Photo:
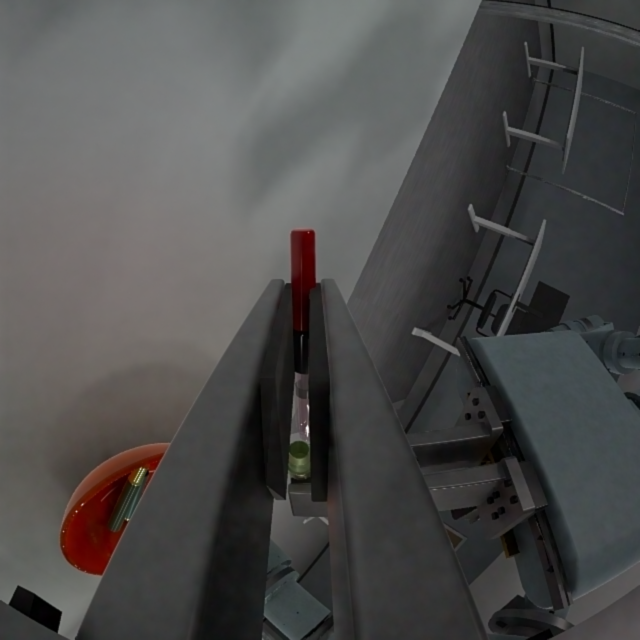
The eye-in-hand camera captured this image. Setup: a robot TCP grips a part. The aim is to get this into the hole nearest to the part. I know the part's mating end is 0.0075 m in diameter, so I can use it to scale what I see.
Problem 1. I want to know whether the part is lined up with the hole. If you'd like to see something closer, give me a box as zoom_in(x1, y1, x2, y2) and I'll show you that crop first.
zoom_in(240, 370, 350, 480)
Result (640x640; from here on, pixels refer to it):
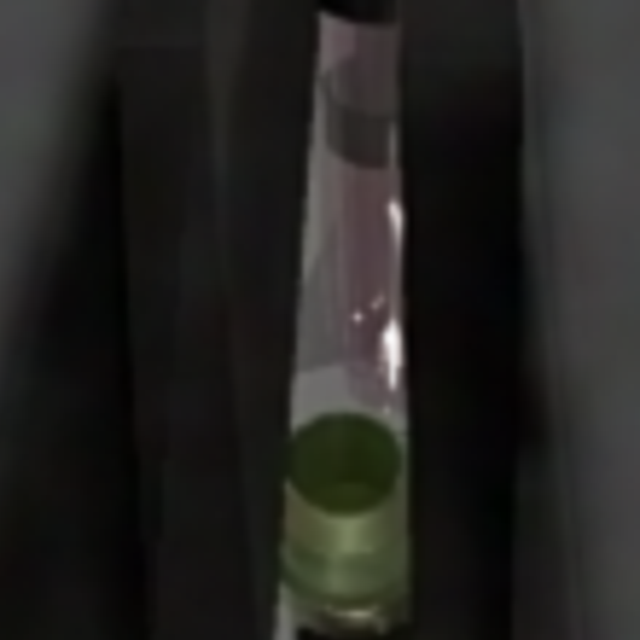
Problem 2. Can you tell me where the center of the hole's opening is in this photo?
[342, 462]
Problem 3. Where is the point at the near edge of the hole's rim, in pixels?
[345, 513]
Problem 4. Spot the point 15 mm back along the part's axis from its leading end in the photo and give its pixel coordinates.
[384, 196]
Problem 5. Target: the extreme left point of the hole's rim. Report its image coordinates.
[283, 464]
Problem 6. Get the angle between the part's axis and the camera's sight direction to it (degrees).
44
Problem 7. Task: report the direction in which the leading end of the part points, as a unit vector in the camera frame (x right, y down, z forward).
[0.00, 0.90, 0.43]
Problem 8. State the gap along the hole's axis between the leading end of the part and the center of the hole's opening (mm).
3.3
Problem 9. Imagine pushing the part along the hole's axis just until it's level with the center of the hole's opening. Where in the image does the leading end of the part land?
[391, 408]
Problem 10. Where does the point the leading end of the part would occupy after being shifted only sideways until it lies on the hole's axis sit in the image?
[340, 435]
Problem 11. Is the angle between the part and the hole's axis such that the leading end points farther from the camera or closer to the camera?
Closer
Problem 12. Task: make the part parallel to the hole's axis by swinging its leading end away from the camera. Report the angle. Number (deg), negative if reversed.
12
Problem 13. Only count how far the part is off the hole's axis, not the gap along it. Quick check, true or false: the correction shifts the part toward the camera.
True
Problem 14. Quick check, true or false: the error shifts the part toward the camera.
False
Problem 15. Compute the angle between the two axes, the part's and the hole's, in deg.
12
